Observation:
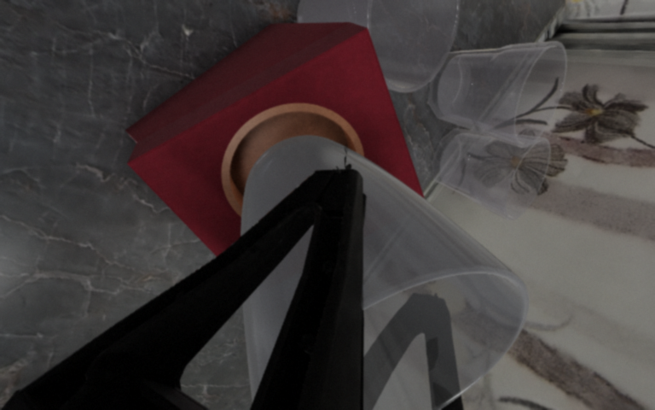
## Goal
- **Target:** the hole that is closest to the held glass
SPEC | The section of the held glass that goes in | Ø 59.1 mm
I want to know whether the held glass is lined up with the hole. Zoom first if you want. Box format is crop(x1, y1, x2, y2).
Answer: crop(80, 20, 460, 400)
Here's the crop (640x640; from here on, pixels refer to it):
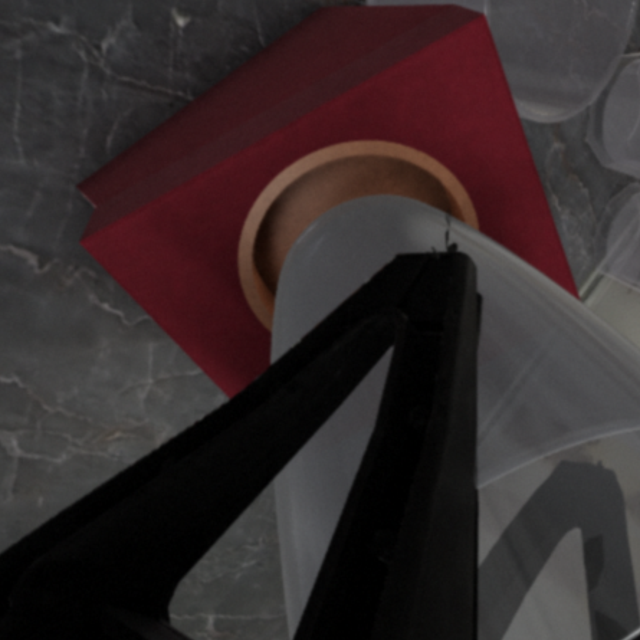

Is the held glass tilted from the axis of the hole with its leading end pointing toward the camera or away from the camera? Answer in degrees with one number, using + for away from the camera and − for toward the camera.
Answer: -4

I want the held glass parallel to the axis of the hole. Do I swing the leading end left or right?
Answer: right

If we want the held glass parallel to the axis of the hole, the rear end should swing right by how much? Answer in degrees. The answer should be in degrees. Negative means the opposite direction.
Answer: -4
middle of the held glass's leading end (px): [371, 278]
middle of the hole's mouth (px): [365, 262]
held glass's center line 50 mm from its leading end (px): [436, 397]
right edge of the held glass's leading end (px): [454, 241]
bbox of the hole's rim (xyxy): [252, 154, 467, 350]
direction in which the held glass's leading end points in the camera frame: [-0.34, -0.56, 0.76]

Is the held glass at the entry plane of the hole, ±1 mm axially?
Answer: no
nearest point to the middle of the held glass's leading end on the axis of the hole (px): [371, 276]
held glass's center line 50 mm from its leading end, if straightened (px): [418, 391]
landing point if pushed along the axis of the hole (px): [365, 264]
